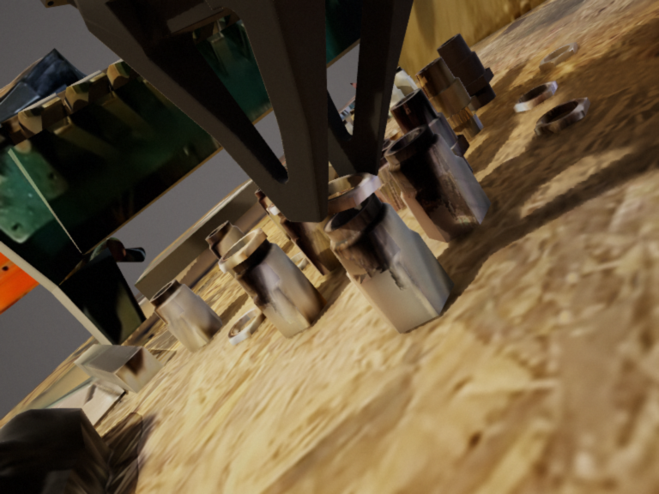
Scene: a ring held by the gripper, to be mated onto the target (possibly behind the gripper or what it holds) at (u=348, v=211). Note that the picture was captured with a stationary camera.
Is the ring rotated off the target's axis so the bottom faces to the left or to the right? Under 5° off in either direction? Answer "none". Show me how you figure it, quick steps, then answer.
Bottom at (339, 199)
10 mm back along its center line: (328, 171)
If it were straight, that would be at (321, 175)
The difference has a component of 7.6 px to the right
At about 3.11 px/mm, that's 7.6 / 3.11 = 2.4 mm
Its top leans asin(2.4 / 10) = 14° that way, so its bottom points to the left
Answer: left
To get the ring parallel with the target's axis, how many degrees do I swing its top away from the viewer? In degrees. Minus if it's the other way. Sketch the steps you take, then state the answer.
Bottom at (339, 199)
10 mm back along its center line: (328, 171)
If it were straight, that would be at (321, 175)
The difference has a component of 0.3 px toward the viewer
At about 0.5 px/mm, that's 0.3 / 0.5 = 0.6 mm
Its top leans asin(0.6 / 10) = 3° that way, so its bottom points away from the viewer
Answer: 3
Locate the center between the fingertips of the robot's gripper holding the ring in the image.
(335, 198)
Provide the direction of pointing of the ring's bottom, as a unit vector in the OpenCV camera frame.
[0.37, 0.86, 0.36]
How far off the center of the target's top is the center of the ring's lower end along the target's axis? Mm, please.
5.3 mm
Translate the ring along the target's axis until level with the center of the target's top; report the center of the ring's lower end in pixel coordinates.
(348, 212)
